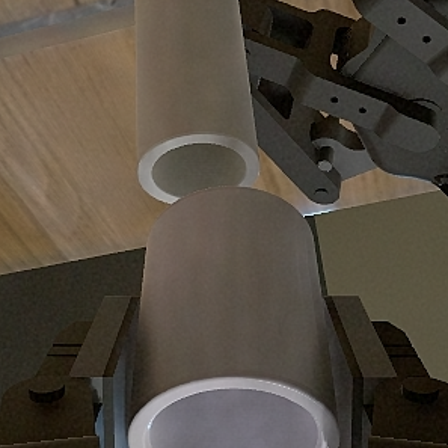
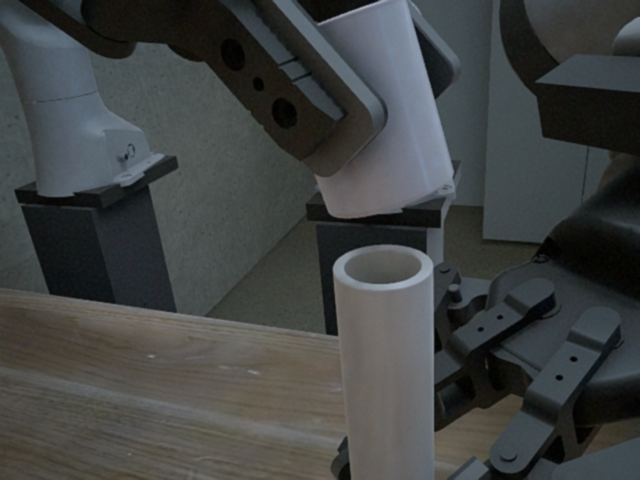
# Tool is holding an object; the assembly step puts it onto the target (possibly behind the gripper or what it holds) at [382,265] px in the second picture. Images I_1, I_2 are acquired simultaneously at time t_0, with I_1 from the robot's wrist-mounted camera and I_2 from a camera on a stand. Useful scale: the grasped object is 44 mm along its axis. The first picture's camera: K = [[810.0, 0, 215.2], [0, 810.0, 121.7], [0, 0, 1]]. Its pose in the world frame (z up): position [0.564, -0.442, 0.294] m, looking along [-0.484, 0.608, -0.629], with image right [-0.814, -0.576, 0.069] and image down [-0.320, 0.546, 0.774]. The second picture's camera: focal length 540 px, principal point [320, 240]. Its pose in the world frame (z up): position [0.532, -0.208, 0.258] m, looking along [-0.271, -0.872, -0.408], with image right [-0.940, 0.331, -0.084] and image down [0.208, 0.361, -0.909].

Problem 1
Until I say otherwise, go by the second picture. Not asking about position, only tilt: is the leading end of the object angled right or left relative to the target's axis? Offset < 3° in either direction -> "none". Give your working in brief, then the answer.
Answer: Leading end at [389, 191]
30 mm back along its center line: [353, 78]
If it were straight, that would be at [385, 72]
The difference has a component of 32.5 px left
At about 4.16 px/mm, that's 32.5 / 4.16 = 7.8 mm
Its rear end leans asin(7.8 / 30) = 15° that way, so its leading end points right
Answer: right
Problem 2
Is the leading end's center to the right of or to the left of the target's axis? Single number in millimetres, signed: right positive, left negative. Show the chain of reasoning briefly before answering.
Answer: Leading end at [389, 191], target at [382, 265]
Gap along the axis ≈ 19.1 mm
Pushed straight on, it lands at [391, 257]
Its miss has a component of 9.8 px right
Scale that way ≈ 3.7 px/mm
Offset = 9.8 / 3.7 = 2.6 mm
Answer: 2.6
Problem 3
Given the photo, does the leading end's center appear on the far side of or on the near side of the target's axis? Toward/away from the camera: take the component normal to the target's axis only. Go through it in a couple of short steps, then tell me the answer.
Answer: The second picture: leading end at [389, 191], target at [382, 265]
The first picture: leading end at [230, 248], target at [198, 173]
Let g be the gap along the axis, d the offset away from the second picture's camera, and s the offset to the right in the second picture
s ≈ 2.6 mm
In the second picture it looks 19.1 mm out along the axis: 0.89 g + 0.46 d = 19.1
In the first picture it looks 5.4 mm across the axis (right is positive): 0.88 d + 0.48 s = 5.4
Solving: g = 19.0 mm, d = 4.7 mm
Answer: far side
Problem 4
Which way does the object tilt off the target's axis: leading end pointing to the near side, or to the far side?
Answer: near side
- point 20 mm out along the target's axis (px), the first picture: [204, 254]
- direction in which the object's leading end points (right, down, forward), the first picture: [0.00, -0.58, 0.81]
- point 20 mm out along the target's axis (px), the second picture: [379, 194]
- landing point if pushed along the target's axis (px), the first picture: [223, 172]
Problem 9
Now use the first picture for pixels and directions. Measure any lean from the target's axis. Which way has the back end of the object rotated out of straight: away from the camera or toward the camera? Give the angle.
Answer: Toward the camera, 15°
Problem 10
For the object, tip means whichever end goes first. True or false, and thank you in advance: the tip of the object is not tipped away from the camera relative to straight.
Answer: False
